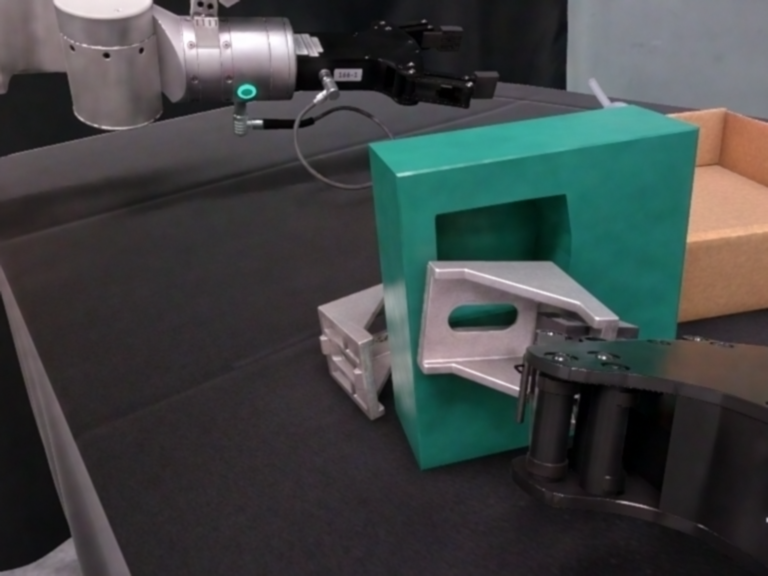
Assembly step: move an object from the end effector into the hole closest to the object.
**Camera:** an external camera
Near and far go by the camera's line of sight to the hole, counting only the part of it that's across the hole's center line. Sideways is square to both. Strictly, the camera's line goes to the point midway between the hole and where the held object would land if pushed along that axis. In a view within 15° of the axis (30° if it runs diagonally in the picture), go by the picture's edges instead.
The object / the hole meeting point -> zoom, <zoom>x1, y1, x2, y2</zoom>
<zoom>270, 50, 650, 430</zoom>
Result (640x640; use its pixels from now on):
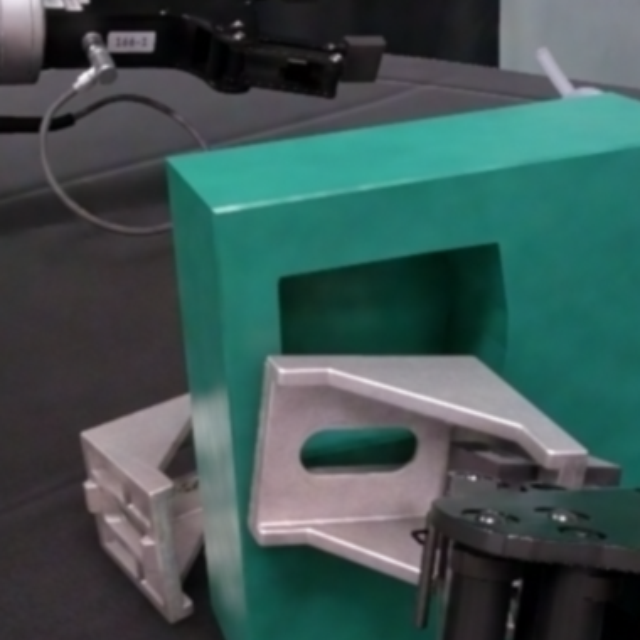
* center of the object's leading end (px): x=358, y=436
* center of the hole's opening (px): x=396, y=352
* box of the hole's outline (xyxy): [276, 237, 510, 461]
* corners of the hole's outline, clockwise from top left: x=276, y=277, x=510, y=237, x=504, y=419, x=287, y=461
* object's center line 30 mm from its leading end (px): x=423, y=519
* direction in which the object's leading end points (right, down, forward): [-0.22, -0.42, 0.88]
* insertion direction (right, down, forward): [-0.22, -0.41, 0.88]
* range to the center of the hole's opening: 20.8 cm
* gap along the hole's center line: 0.0005 m
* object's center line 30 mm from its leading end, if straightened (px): x=424, y=518
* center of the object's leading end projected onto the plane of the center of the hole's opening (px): x=358, y=434
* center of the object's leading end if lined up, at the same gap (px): x=397, y=353

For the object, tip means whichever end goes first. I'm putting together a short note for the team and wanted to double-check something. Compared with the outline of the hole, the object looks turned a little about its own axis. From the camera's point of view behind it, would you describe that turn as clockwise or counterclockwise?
Clockwise

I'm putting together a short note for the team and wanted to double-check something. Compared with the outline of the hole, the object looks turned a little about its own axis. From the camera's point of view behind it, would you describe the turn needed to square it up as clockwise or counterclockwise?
Counterclockwise

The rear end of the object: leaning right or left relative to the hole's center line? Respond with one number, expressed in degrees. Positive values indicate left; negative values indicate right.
0

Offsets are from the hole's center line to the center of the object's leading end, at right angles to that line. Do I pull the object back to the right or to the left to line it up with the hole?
right

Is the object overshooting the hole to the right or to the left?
left

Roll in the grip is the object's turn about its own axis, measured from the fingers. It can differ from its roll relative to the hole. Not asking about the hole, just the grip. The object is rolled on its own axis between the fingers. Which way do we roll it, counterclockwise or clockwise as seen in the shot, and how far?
Clockwise, 5°

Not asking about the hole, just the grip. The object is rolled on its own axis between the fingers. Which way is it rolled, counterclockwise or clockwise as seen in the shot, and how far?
Counterclockwise, 5°

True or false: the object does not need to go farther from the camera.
True
